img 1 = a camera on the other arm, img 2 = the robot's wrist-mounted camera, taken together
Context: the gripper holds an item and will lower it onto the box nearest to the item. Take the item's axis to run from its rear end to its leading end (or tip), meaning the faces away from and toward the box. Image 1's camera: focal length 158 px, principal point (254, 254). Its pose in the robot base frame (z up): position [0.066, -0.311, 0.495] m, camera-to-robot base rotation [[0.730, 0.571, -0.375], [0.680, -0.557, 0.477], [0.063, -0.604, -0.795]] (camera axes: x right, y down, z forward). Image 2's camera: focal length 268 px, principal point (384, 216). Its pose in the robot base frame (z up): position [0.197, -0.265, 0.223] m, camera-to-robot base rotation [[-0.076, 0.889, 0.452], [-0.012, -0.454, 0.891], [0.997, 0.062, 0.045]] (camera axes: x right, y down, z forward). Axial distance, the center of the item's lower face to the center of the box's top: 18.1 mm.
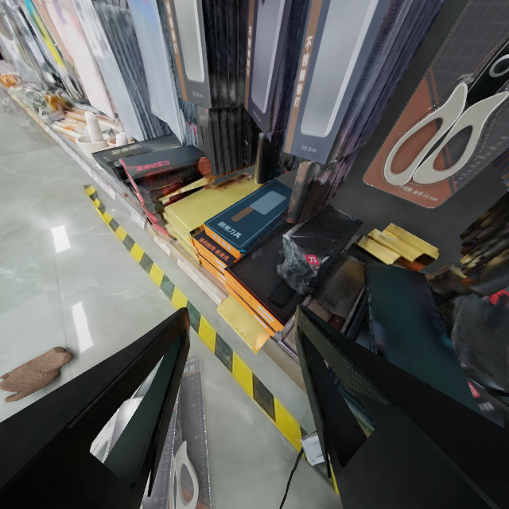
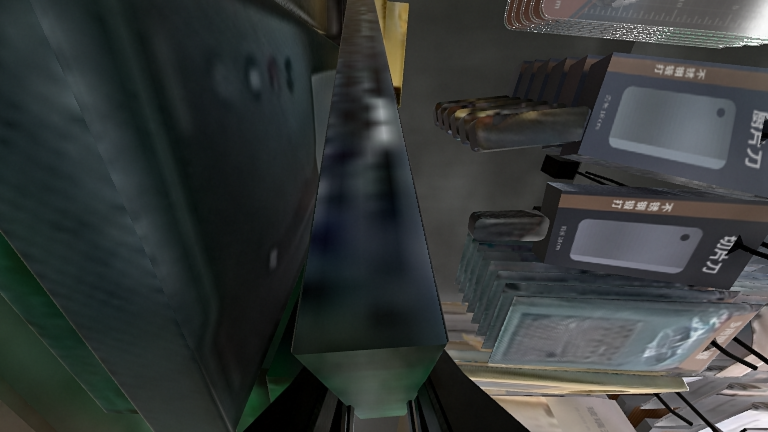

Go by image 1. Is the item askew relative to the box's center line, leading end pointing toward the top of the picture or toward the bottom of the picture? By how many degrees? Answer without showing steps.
down, 7 deg
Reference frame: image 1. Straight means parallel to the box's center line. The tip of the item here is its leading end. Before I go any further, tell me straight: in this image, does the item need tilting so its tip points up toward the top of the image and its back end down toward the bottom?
Yes
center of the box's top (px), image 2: (325, 133)
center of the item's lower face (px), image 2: (351, 134)
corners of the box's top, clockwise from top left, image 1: (385, 268), (439, 299), (413, 468), (331, 388)
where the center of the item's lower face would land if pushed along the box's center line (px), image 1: (394, 336)
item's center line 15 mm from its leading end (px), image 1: (408, 331)
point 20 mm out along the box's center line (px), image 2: (354, 136)
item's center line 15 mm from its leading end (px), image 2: (374, 133)
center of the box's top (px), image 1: (395, 336)
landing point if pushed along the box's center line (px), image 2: (324, 132)
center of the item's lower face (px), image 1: (402, 334)
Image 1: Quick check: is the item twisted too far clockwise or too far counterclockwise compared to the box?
counterclockwise
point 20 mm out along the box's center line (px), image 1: (403, 334)
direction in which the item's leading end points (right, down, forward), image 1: [-0.01, 0.69, 0.73]
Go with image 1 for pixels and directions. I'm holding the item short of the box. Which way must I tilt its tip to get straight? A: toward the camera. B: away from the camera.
A
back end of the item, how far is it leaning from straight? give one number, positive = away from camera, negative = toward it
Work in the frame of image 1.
-2°
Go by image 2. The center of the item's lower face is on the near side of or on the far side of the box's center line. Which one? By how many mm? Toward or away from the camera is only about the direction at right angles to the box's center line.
Hard to tell from this view: probably between 10.0 mm to the near side and 0.0 mm. I'd look again from closer, or from another side.
